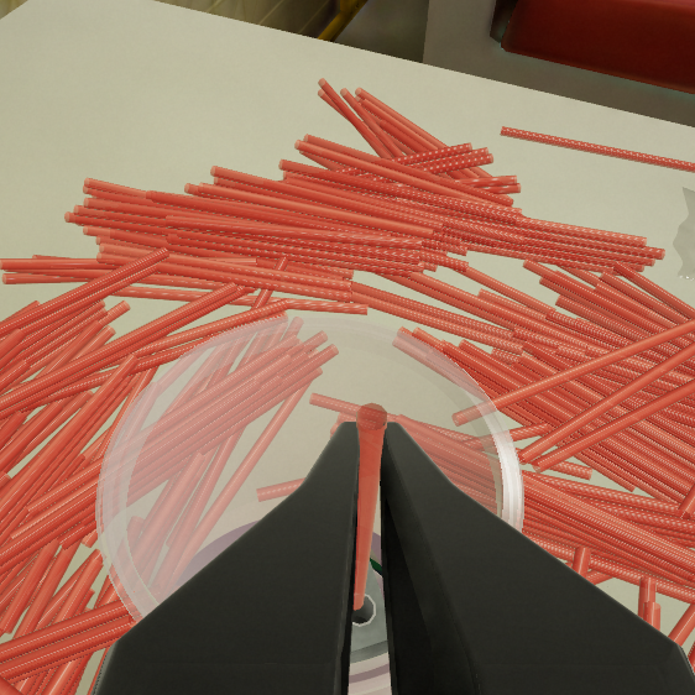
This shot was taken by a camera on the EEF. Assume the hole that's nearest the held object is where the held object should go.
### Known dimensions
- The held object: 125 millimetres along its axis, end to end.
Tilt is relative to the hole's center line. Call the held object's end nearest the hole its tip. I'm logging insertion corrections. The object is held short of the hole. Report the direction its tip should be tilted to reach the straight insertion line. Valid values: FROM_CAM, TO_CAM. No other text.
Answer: TO_CAM
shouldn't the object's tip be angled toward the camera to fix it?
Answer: yes
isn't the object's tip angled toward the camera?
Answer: no
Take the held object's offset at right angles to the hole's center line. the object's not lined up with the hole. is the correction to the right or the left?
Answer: to the right
